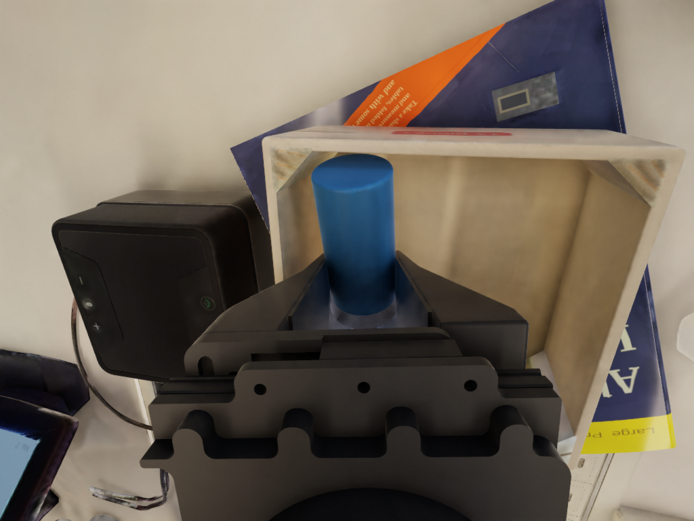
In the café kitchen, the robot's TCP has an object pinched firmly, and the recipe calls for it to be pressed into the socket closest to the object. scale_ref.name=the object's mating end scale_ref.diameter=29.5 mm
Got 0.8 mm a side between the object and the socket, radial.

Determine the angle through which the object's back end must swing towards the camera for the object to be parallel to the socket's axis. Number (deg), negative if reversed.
4

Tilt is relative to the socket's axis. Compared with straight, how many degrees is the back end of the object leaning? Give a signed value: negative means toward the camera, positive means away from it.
+4°

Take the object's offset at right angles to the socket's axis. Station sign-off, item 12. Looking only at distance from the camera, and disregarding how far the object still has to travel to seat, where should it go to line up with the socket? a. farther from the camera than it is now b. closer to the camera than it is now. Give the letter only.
b
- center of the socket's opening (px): (364, 301)
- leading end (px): (364, 293)
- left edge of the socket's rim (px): (330, 305)
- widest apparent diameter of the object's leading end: 65 px
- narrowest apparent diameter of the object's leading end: 45 px
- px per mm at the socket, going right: 2.2
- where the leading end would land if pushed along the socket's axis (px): (364, 296)
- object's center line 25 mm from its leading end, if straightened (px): (359, 251)
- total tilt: 4°
